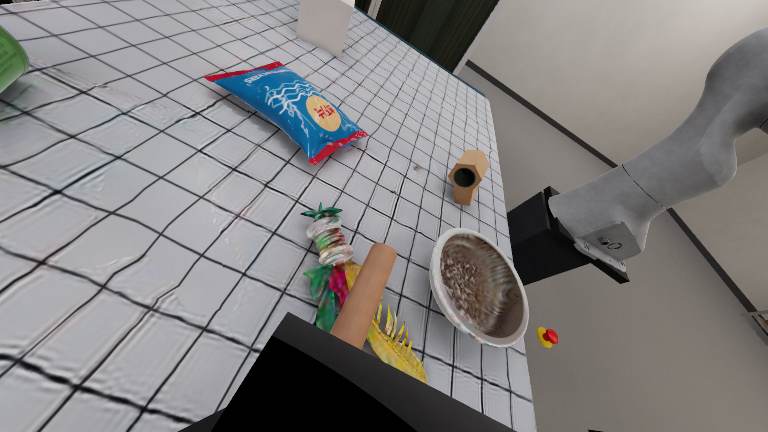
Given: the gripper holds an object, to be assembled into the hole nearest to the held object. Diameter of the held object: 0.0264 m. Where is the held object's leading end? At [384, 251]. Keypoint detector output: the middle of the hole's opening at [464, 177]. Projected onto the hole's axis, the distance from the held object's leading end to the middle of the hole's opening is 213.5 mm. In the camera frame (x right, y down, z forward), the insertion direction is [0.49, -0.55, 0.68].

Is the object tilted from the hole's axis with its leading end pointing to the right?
No
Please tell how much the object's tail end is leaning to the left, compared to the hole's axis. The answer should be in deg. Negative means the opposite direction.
-9
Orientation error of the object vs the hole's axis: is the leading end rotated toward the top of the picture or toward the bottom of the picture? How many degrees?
Up, 8 degrees
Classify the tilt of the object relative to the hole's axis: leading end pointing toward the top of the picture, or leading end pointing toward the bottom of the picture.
Up
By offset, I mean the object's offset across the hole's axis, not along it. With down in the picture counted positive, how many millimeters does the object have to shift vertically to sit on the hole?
17.9 mm
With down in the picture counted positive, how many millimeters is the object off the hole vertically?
-17.9 mm
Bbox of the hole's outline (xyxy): [454, 168, 474, 186]
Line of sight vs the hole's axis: 29 degrees
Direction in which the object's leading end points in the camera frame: [0.34, -0.69, 0.63]
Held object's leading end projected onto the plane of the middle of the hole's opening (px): [450, 163]
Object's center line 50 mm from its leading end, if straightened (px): [354, 290]
